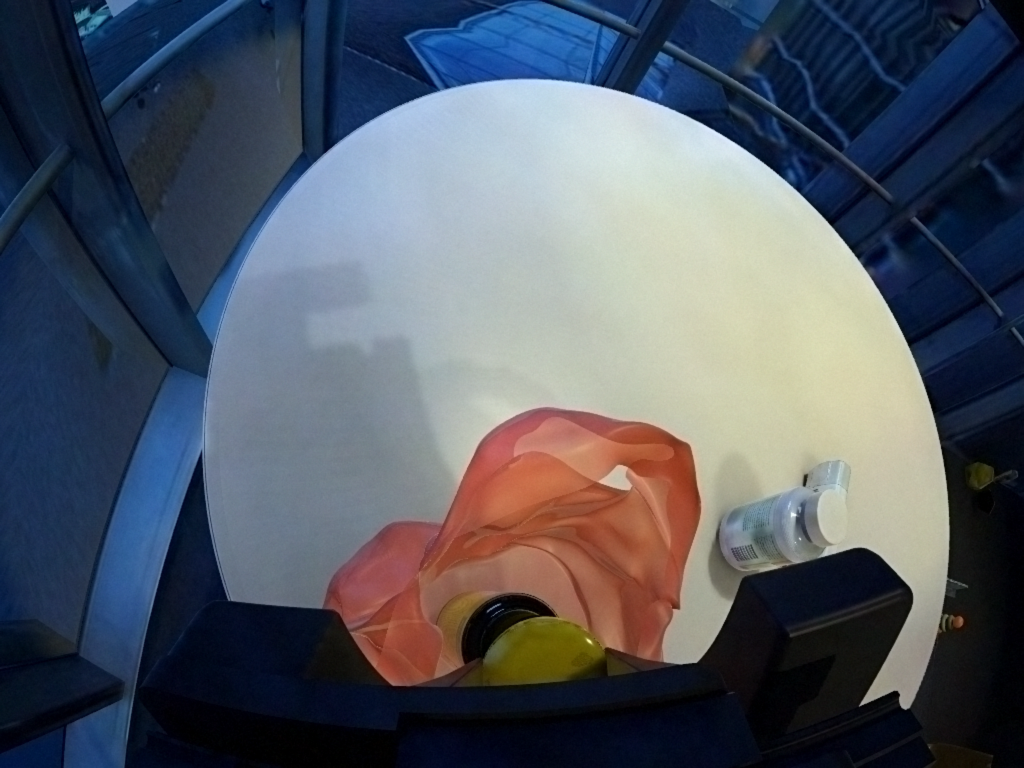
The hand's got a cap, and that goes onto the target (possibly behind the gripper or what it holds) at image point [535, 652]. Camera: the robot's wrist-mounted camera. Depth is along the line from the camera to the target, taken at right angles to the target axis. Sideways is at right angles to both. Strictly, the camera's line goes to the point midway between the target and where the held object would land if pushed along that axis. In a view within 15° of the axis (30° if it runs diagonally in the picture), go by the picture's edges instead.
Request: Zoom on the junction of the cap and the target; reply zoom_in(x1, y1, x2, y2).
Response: zoom_in(380, 488, 660, 768)
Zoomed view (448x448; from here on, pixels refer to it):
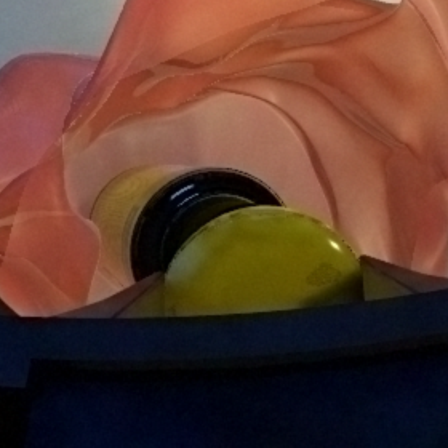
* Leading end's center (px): (264, 297)
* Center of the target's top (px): (248, 262)
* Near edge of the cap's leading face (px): (176, 256)
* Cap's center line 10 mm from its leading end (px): (265, 307)
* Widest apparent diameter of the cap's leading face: 194 px
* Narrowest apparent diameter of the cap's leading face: 177 px
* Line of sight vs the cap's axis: 12.4 deg
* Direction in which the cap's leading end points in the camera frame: [0.05, 0.37, 0.93]
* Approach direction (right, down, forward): [-0.31, 0.39, 0.87]
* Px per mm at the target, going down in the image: 3.8
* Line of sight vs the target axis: 21.8 deg
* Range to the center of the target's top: 20.5 cm
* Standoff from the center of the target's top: 38 mm
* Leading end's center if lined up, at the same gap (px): (311, 283)
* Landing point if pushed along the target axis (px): (208, 272)
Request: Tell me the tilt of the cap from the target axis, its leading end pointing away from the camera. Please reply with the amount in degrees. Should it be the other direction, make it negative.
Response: 18.3
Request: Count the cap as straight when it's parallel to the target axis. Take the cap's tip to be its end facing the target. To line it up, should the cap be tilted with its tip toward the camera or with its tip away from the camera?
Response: Tilt it 18.3° with its tip toward the camera.
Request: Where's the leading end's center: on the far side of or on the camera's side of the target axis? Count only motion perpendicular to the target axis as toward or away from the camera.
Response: Camera's side
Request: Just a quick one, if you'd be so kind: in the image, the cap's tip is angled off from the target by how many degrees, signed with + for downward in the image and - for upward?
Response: -10.0°
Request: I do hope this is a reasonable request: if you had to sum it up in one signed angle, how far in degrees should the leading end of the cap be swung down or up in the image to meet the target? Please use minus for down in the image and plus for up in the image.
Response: -10.0°
